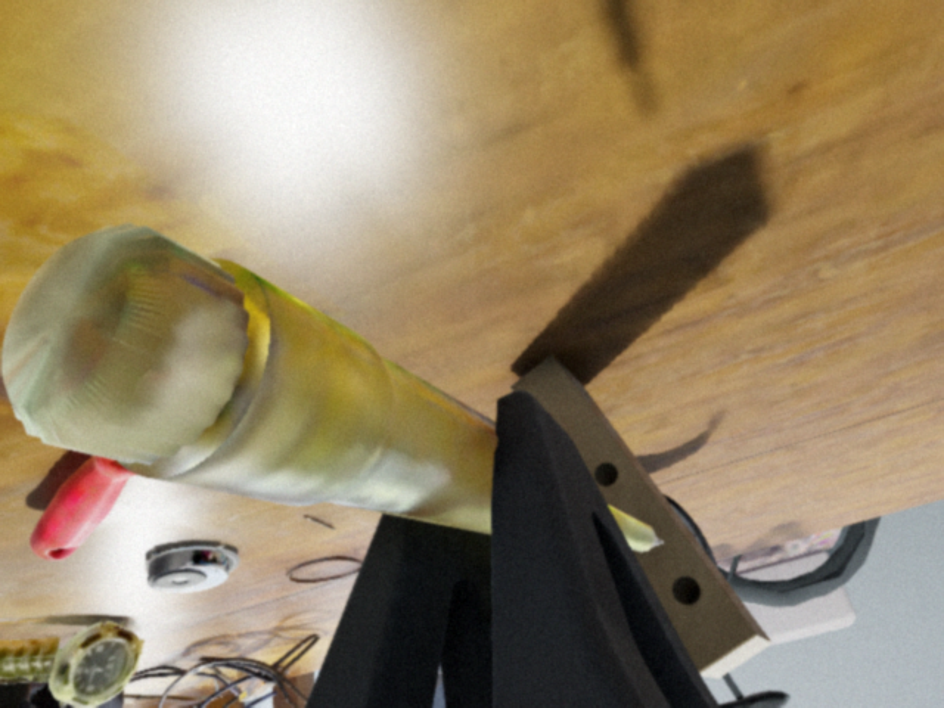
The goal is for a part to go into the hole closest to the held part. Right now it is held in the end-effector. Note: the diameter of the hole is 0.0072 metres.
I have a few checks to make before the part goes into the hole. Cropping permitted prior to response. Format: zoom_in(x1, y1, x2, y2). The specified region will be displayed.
zoom_in(590, 490, 740, 640)
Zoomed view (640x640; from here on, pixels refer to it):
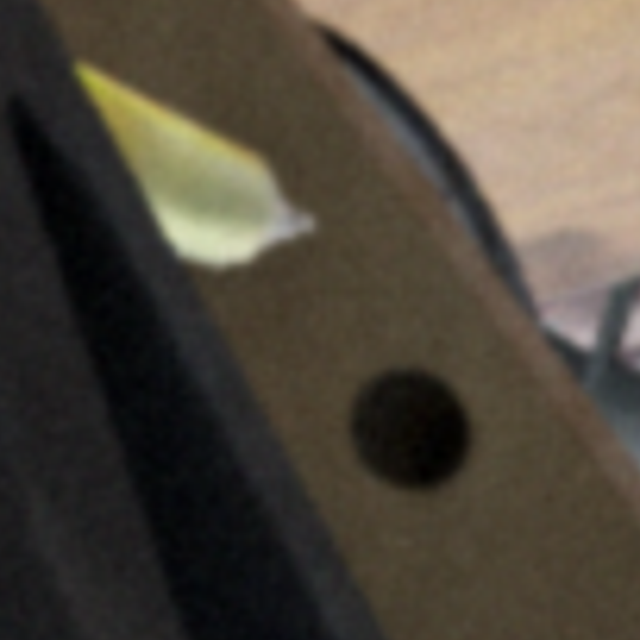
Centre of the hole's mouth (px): (409, 428)
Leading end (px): (289, 230)
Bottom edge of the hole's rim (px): (417, 489)
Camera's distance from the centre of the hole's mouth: 20.2 cm
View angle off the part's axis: 13°

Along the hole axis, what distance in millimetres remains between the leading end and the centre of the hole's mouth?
Hard to tell when looking along the axis: probably 17 to 38 mm. A look from the side would settle it.
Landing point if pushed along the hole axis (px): (423, 323)

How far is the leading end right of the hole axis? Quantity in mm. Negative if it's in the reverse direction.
+1.7

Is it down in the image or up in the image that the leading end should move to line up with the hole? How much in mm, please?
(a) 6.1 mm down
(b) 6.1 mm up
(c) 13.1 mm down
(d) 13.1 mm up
a

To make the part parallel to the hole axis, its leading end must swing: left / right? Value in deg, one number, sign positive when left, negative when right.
-1

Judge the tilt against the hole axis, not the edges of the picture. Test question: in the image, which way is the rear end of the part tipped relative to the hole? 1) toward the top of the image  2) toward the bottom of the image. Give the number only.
2

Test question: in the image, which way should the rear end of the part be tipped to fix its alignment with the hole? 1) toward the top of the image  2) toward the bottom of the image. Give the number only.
1
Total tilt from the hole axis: 5°
